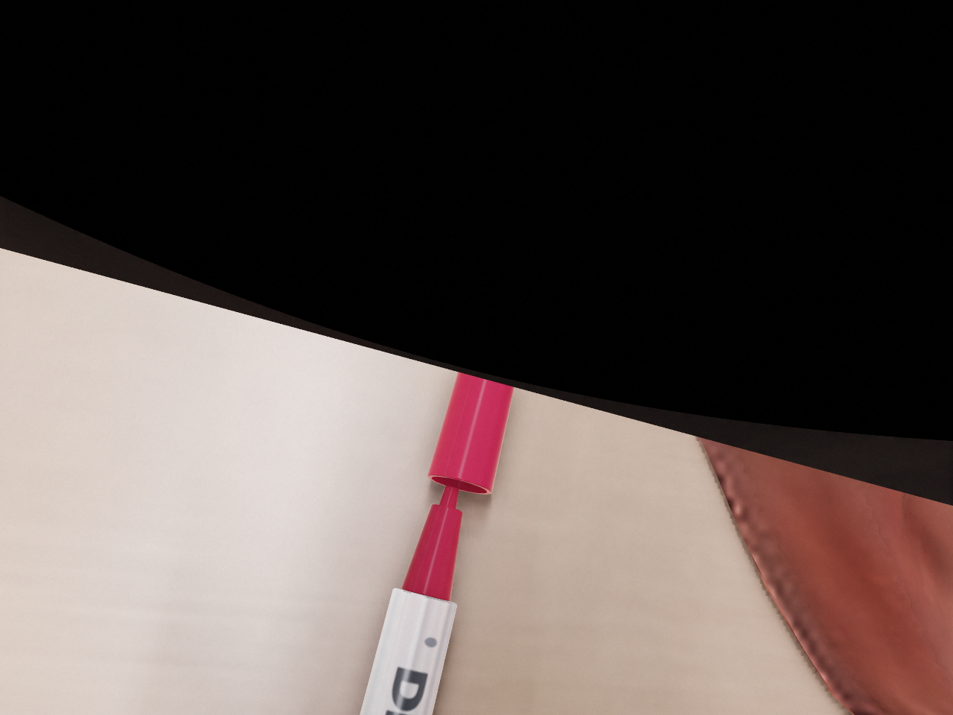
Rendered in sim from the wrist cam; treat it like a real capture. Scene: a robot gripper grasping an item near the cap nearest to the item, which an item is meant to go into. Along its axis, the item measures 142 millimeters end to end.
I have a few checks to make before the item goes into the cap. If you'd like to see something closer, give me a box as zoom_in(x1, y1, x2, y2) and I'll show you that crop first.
zoom_in(360, 470, 560, 670)
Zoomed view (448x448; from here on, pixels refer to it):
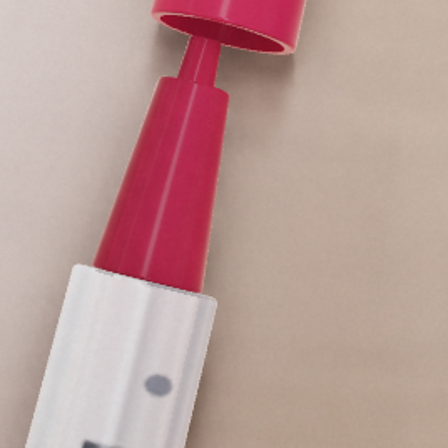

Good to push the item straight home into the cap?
Yes. It's lined up and straight, so guide it straight in.

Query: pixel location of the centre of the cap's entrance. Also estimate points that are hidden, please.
[222, 33]

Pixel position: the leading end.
[206, 39]

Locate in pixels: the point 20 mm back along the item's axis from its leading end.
[159, 226]

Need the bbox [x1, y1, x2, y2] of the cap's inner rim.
[159, 14, 284, 52]

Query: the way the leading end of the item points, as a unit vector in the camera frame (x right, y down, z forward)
[0.23, -0.91, 0.34]

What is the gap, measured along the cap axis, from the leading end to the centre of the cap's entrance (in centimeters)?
0.14

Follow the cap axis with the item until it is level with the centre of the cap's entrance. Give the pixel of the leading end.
[209, 27]

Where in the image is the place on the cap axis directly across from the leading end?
[219, 45]
